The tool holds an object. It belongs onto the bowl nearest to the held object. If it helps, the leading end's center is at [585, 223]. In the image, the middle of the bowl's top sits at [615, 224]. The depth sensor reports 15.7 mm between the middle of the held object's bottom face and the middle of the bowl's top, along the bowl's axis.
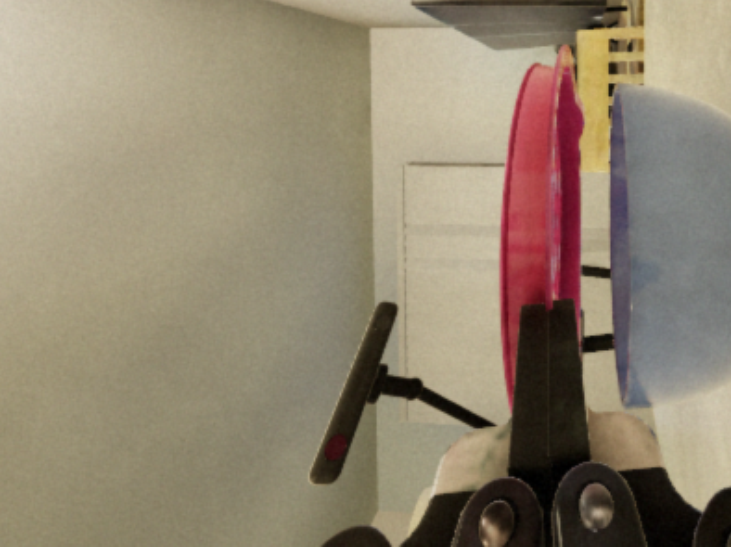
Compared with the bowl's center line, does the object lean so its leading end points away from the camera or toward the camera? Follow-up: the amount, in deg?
toward, 1°

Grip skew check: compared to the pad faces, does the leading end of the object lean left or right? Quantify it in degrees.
right, 83°

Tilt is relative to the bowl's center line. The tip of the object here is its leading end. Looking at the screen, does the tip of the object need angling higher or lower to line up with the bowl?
Lower
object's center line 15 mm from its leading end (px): [554, 224]
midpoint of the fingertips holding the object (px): [551, 333]
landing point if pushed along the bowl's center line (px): [617, 224]
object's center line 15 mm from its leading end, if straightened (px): [554, 223]
